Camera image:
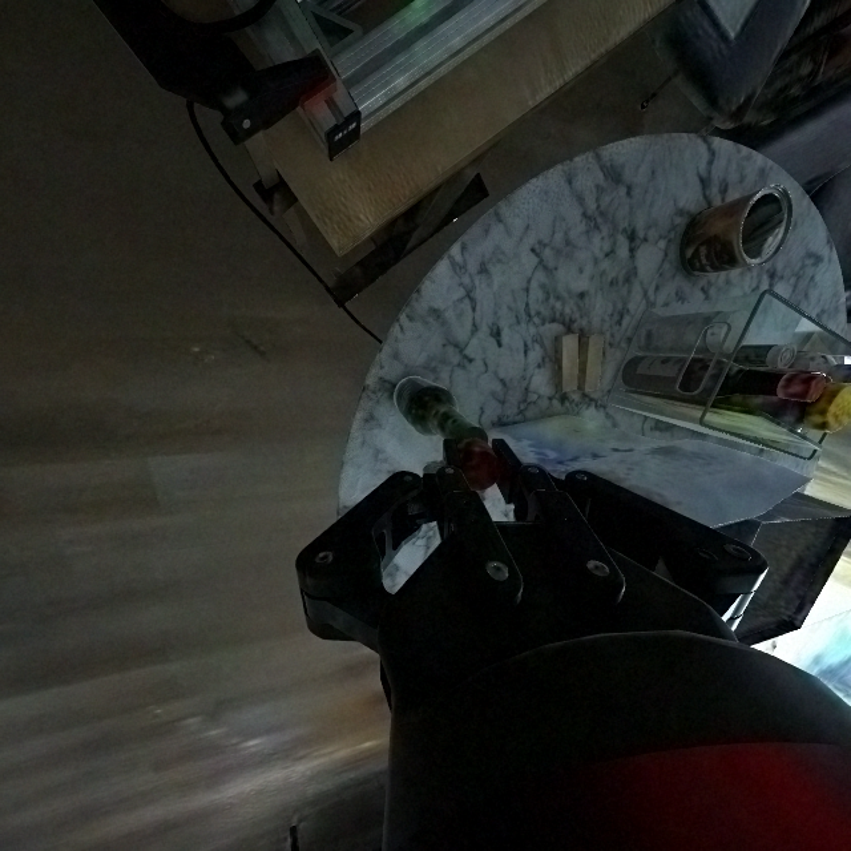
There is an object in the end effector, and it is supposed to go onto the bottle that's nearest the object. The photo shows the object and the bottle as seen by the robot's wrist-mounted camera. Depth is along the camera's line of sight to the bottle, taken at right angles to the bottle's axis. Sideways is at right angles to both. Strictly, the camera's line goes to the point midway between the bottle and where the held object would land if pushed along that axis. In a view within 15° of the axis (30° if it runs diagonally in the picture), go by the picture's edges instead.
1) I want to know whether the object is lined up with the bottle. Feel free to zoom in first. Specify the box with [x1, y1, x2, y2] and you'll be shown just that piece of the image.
[400, 380, 540, 520]
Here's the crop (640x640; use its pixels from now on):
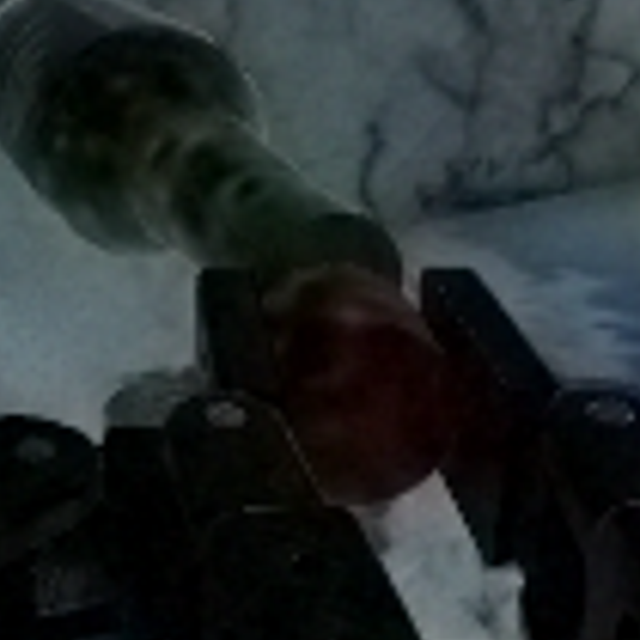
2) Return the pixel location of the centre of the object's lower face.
[330, 351]
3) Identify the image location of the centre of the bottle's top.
[334, 286]
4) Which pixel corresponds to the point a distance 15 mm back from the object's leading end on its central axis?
[352, 407]
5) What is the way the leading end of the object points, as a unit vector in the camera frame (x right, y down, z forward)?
[-0.02, -0.34, 0.94]
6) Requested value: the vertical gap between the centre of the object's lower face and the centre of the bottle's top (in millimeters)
11.1 mm
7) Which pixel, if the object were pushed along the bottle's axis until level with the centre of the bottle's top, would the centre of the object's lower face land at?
[297, 321]
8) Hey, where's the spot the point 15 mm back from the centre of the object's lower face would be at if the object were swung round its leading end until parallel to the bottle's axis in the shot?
[382, 397]
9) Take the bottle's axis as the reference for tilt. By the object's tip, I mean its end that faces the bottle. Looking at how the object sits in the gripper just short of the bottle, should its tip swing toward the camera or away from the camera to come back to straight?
Its tip should swing 8° toward the camera.
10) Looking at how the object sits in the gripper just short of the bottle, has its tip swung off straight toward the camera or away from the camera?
Its tip has swung 8° away from the camera.
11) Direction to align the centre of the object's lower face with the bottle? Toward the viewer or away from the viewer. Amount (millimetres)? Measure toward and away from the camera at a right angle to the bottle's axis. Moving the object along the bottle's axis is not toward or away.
Away, 0.7 mm
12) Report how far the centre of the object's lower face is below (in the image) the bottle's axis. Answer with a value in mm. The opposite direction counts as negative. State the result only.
+7.0
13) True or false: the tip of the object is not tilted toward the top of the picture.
False
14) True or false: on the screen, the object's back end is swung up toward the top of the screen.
False
